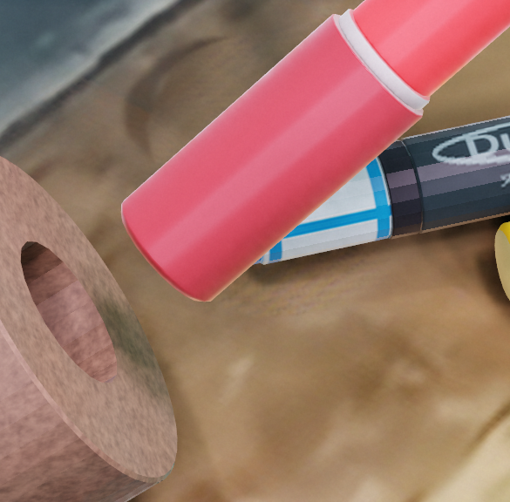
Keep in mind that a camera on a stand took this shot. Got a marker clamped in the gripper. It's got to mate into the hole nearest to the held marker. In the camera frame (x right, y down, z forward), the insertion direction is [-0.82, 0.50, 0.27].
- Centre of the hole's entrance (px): (69,311)
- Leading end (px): (162,254)
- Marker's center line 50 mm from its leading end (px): (411,35)
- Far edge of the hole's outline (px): (90,298)
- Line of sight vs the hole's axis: 72°
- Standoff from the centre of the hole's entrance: 17.2 mm
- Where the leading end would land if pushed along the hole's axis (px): (69,312)

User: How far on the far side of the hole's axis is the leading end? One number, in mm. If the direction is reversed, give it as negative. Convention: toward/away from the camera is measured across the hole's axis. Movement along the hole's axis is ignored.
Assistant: -0.1

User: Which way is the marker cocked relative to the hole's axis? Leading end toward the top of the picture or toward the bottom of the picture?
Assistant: Down

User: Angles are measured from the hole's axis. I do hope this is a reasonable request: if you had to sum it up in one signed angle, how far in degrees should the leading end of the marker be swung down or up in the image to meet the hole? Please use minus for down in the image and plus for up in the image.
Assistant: +9°
